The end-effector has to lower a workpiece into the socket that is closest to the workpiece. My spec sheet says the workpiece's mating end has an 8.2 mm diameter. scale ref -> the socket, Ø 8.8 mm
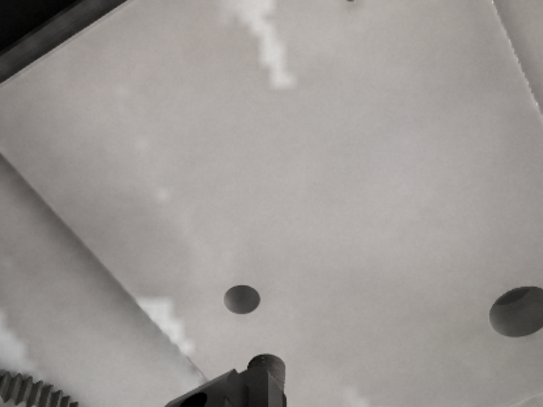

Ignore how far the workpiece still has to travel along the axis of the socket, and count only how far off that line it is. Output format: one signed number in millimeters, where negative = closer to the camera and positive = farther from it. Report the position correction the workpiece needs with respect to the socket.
4.5

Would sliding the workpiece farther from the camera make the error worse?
No

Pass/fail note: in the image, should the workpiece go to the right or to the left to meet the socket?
To the left

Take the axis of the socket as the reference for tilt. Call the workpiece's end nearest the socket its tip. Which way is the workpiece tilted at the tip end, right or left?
Right

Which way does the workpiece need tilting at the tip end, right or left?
Left

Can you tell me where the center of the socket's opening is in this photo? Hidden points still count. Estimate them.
(241, 300)

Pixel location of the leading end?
(266, 368)

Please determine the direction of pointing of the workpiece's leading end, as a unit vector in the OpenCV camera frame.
[0.08, -0.50, 0.86]

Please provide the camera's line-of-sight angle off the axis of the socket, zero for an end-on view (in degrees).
38.1

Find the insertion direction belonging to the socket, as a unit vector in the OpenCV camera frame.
[-0.05, -0.54, 0.84]

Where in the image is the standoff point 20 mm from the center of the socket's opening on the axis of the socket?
(243, 354)

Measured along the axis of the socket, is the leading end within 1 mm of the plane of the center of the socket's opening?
no

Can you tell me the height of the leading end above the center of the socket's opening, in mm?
29.7
